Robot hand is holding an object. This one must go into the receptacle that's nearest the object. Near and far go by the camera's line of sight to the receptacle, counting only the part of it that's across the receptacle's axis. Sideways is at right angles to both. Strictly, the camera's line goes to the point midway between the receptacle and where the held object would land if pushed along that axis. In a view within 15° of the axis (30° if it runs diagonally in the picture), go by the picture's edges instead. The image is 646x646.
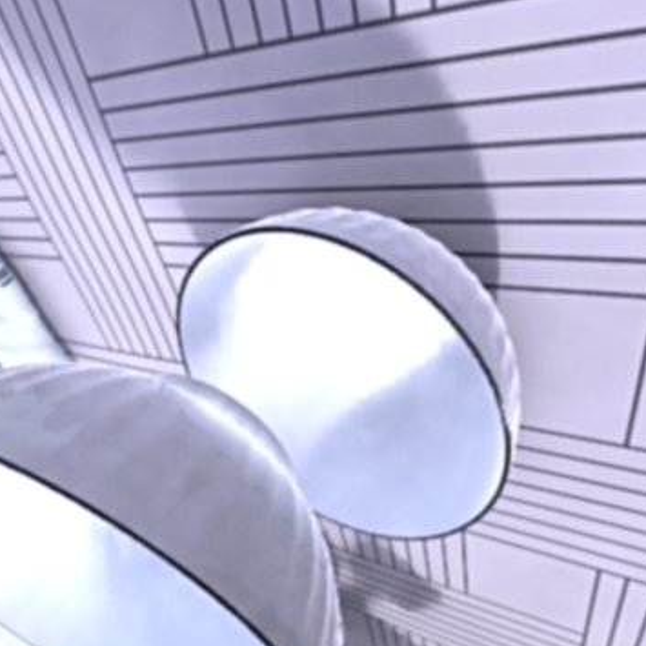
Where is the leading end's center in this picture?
[206, 454]
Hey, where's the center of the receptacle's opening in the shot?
[324, 412]
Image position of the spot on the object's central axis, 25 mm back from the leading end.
[157, 523]
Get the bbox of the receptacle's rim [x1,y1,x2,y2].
[179, 233, 504, 537]
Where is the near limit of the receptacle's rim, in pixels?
[431, 304]
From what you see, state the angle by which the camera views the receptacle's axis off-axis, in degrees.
53
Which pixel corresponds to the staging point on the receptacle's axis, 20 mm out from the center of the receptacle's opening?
[289, 454]
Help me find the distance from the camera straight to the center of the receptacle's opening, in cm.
19.0 cm
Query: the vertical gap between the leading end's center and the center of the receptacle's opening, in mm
41
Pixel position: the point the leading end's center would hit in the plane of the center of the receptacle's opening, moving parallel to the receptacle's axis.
[287, 365]
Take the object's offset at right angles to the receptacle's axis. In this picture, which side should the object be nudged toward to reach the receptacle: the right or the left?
It should be nudged toward the right.
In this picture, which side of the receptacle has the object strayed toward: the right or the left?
It has strayed toward the left.
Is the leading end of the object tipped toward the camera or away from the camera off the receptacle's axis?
Away
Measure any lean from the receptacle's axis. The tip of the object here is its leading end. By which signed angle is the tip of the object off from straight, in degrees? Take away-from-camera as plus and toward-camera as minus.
+6°
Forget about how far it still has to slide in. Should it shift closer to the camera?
No
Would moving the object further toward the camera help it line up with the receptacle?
No
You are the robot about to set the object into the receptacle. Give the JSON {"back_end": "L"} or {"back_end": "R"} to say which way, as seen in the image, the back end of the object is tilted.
{"back_end": "R"}
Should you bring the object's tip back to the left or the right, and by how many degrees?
The right, 6°
